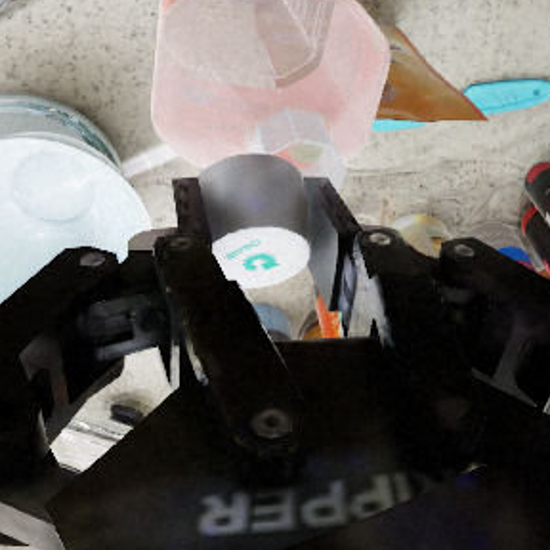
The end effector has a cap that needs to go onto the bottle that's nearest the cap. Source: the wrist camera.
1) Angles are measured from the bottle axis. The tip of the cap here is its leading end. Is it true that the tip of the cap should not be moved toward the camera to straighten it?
Yes
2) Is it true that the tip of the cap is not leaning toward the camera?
No
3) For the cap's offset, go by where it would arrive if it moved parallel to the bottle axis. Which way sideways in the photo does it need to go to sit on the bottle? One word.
right
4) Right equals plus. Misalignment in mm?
-16.1 mm
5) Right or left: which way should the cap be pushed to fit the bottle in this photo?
It should be pushed to the right.
